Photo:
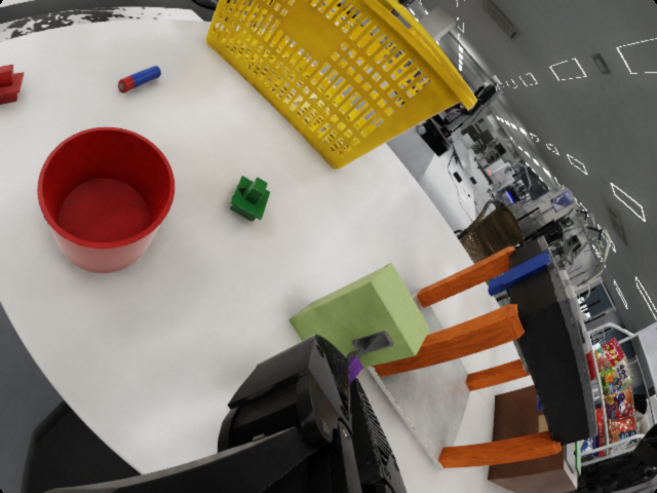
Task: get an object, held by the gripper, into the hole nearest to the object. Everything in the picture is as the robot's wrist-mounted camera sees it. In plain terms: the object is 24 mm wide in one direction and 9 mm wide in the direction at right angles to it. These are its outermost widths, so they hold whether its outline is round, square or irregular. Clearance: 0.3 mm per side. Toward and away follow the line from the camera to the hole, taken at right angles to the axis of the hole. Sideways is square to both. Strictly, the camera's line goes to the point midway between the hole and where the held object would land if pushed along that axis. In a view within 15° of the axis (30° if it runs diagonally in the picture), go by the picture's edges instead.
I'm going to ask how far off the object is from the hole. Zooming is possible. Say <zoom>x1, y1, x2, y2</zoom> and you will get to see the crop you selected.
<zoom>280, 290, 390, 400</zoom>
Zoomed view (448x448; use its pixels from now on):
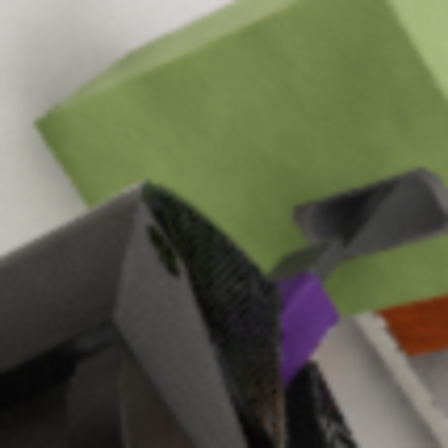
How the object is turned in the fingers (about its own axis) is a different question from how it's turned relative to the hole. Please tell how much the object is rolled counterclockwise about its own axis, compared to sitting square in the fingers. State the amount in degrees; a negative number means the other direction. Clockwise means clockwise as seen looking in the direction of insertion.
+1
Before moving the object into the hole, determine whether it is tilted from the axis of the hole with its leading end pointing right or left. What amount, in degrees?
0°
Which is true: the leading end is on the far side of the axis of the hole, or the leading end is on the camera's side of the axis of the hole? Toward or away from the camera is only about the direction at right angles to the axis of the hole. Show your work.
Leading end at x=324, y=244, hole at x=374, y=218
Gap along the axis ≈ 2.3 mm
Pushed straight in, it lands at x=331, y=235
Its miss has a component of 40.2 px away from the camera
Scale that way ≈ 4.49 px/mm
Offset = 40.2 / 4.49 = 9.0 mm
=> Far side
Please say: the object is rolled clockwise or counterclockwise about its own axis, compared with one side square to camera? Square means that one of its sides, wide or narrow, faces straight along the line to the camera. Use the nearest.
Clockwise
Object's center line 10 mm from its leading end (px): x=294, y=278
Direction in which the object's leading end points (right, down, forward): [0.52, -0.24, 0.82]
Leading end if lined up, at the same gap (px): x=367, y=227
